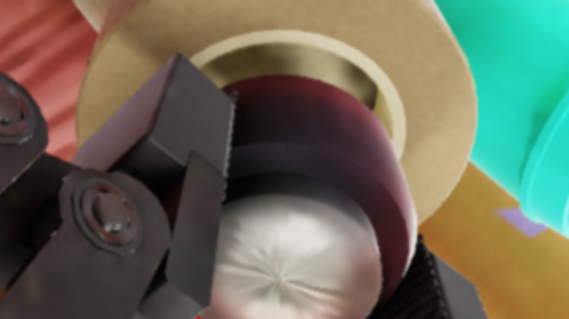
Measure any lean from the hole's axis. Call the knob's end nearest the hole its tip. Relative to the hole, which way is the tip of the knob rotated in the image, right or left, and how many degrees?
Right, 5 degrees

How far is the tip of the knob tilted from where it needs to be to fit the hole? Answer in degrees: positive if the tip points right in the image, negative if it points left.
+5°

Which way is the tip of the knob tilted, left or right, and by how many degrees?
Right, 5 degrees

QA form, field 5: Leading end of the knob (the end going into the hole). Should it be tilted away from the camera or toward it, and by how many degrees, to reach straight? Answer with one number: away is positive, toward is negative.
-5°
